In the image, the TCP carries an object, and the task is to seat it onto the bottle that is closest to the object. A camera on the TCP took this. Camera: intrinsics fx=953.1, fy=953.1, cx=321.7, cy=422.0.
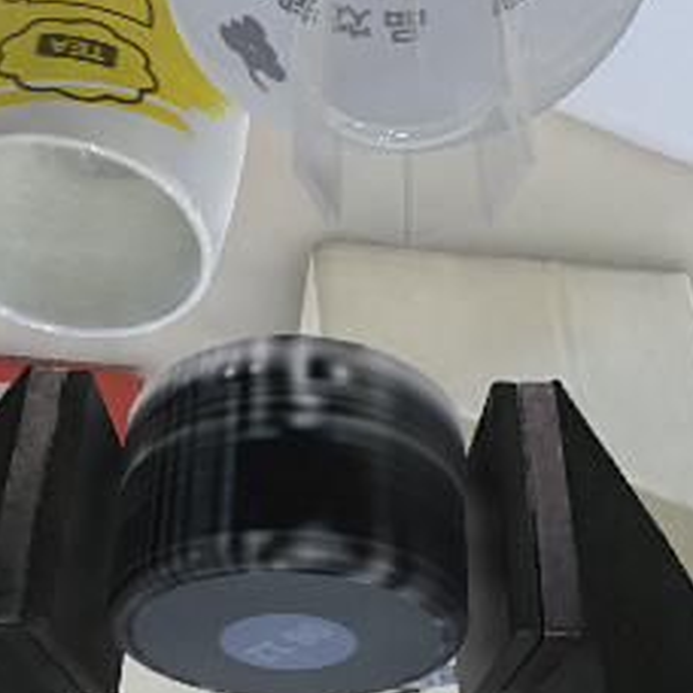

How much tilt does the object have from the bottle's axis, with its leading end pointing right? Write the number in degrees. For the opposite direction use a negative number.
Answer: 0

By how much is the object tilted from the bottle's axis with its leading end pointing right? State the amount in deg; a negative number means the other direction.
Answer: 0

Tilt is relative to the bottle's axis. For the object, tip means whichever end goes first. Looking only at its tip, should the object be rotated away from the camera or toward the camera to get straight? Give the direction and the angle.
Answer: Toward the camera, 5°

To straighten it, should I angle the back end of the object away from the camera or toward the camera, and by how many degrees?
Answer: Away from the camera, 5 degrees

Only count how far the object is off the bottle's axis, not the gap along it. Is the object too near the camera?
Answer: No

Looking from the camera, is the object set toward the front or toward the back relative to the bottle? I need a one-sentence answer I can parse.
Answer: It is set toward the back.

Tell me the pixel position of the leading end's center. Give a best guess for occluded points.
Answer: (295, 442)

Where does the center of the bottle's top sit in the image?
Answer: (413, 165)

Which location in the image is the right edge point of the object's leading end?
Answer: (463, 442)

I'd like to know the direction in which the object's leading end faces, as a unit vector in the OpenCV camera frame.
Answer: [0.02, -0.81, 0.59]

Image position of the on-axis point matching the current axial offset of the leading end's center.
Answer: (425, 416)

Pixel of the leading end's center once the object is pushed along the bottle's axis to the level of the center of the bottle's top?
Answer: (304, 198)

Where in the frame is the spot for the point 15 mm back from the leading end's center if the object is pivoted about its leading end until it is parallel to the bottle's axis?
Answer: (289, 591)
